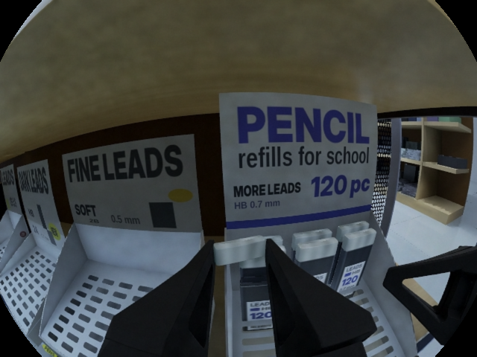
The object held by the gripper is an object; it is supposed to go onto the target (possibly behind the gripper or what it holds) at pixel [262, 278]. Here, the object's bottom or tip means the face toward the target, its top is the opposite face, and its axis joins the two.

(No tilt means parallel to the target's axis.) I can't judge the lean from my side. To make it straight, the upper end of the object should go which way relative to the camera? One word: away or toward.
toward

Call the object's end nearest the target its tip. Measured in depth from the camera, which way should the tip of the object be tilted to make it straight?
Away from the camera

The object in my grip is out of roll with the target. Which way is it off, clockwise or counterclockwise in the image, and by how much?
Counterclockwise, by 18°.

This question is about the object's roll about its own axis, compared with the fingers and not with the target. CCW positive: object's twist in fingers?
+20°

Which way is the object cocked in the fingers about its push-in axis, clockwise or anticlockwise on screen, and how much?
anticlockwise, 20°

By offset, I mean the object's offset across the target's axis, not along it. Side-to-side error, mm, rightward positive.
-15 mm
